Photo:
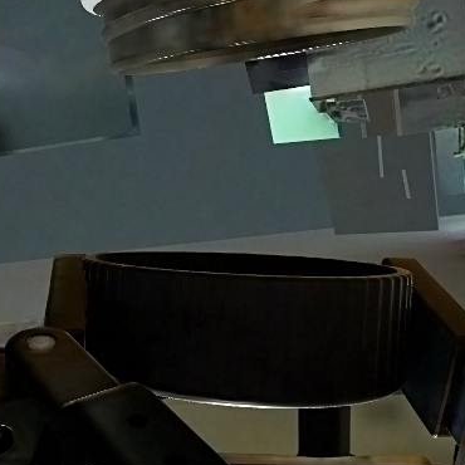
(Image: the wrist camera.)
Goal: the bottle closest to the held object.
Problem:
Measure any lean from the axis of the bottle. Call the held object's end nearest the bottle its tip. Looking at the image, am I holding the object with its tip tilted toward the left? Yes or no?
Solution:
No
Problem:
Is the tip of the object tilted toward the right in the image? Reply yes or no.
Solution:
yes
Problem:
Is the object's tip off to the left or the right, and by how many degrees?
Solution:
The right, 9°
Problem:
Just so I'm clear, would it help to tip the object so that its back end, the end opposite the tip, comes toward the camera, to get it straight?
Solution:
No
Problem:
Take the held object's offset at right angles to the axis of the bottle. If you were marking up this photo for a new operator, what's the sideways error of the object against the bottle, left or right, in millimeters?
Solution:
Left, 7.5 mm
